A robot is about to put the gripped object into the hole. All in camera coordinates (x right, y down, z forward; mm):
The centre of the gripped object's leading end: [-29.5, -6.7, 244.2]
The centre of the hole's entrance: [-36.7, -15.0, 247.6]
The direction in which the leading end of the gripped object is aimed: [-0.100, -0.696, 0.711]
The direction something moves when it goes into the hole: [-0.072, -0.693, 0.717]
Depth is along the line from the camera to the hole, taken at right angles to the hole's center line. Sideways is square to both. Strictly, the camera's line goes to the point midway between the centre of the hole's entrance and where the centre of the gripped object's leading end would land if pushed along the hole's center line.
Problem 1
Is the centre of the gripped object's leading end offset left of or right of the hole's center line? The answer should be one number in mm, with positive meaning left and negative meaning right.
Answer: -7
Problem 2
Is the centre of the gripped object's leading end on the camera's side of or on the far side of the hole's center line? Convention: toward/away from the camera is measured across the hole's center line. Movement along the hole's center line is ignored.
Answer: far side
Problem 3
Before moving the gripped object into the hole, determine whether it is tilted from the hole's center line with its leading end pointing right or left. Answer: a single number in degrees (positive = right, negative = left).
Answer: -1.6
